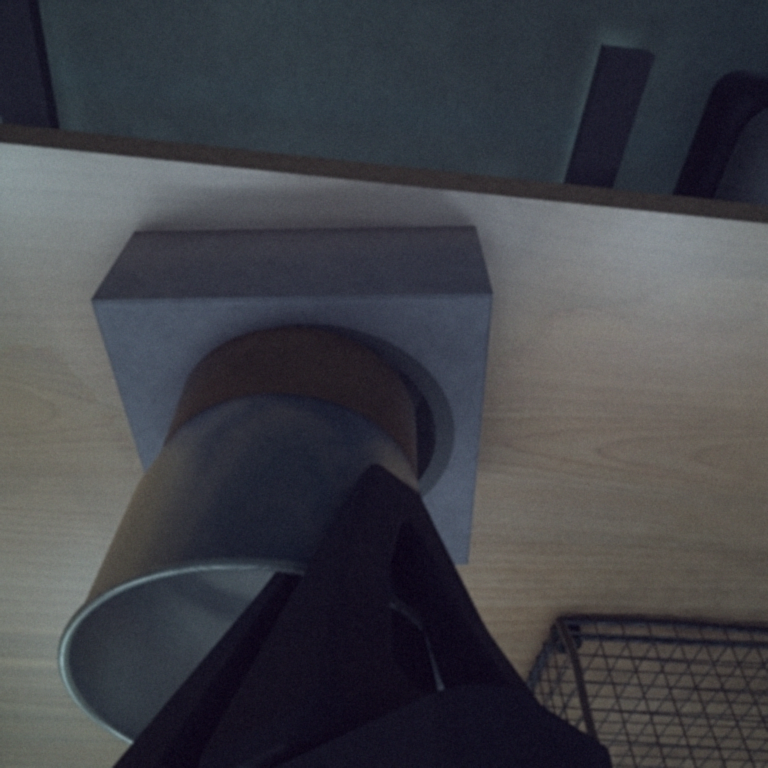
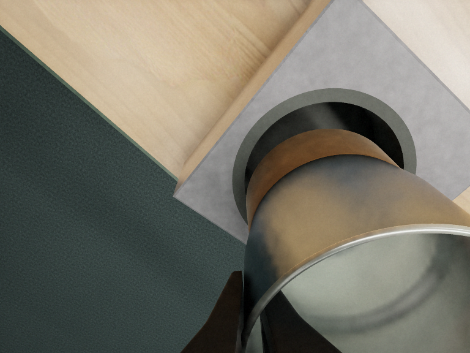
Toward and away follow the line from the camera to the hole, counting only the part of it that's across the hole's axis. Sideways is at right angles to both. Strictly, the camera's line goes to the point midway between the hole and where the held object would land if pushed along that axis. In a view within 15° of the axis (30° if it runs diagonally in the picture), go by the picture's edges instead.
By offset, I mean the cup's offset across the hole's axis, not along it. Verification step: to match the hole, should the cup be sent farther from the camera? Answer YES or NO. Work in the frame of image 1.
YES
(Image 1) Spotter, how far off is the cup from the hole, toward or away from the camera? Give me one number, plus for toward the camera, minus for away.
+6.7 mm
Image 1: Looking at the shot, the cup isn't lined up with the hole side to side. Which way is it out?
Left
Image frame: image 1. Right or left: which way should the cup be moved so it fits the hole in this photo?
right
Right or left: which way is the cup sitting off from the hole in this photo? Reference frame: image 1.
left
